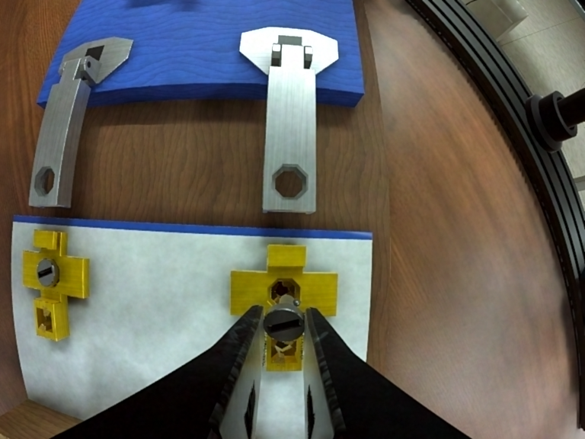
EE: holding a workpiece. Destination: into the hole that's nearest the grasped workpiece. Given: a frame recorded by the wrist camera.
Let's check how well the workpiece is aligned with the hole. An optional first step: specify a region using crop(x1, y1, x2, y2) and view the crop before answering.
crop(240, 250, 340, 350)
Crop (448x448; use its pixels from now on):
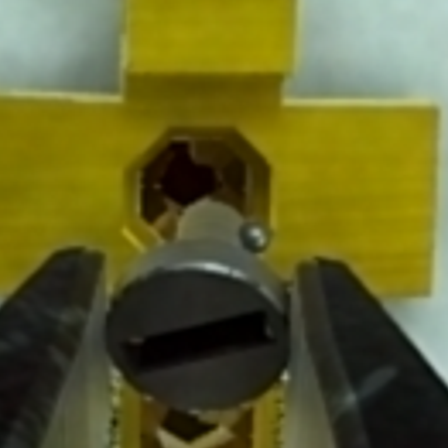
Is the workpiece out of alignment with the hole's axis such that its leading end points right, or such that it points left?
right
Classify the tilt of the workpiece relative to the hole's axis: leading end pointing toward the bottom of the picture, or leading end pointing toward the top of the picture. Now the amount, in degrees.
up, 20.6°
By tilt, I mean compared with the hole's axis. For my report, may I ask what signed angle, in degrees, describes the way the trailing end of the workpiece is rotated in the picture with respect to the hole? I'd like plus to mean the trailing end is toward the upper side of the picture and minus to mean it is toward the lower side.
-20.6°
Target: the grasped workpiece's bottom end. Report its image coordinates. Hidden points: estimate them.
x=213, y=222
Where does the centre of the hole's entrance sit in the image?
x=200, y=202
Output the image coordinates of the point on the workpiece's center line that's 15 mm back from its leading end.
x=200, y=318
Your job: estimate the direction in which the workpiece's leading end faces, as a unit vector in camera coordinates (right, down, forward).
[0.05, -0.25, 0.97]
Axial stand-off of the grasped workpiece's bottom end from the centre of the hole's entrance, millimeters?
Unclear from nearly end-on: about 5 to 18 mm. A side view would settle it.
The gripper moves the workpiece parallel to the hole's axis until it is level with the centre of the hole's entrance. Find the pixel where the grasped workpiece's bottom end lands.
x=201, y=201
